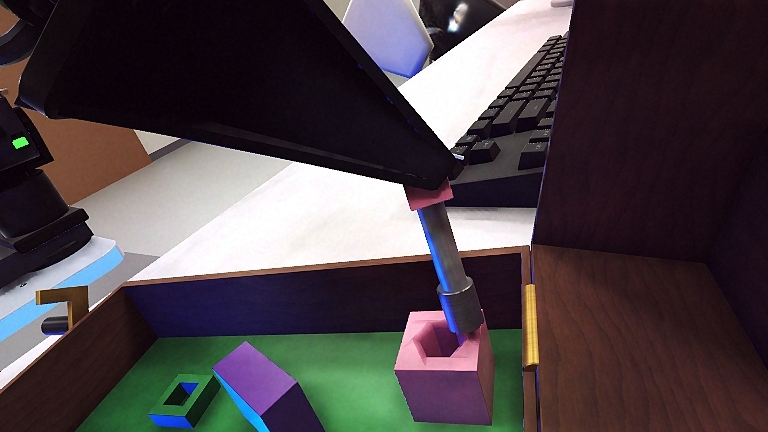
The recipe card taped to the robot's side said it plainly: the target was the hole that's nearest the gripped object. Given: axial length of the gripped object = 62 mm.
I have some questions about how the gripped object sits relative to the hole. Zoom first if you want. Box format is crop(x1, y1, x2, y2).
crop(370, 130, 600, 360)
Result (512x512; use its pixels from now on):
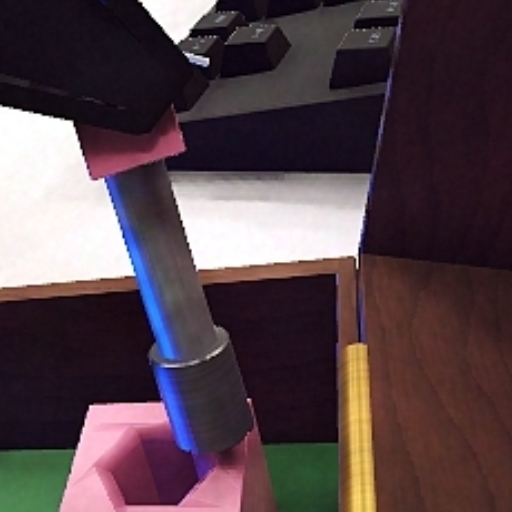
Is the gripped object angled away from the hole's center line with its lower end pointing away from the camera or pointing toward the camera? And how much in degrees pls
12° toward
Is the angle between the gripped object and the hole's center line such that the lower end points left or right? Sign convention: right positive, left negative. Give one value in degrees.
1
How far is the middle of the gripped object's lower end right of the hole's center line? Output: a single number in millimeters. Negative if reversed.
9.5
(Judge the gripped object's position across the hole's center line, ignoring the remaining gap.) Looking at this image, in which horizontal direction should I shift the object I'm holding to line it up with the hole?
To the left.
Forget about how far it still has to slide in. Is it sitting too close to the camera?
Yes
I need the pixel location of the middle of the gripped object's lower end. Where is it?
(214, 431)
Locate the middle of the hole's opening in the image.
(155, 462)
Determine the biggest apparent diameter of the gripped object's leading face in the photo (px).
81
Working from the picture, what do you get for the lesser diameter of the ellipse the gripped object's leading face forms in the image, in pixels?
43
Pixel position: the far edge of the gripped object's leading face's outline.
(207, 411)
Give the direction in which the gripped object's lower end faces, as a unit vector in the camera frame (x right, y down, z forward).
[0.31, 0.92, 0.25]
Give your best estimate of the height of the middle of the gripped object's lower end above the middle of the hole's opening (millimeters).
4.9
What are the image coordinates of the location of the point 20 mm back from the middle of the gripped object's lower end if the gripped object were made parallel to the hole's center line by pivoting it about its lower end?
(184, 319)
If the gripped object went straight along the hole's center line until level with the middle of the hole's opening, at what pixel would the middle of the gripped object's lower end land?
(221, 456)
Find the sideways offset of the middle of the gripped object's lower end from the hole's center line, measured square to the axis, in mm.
9.7
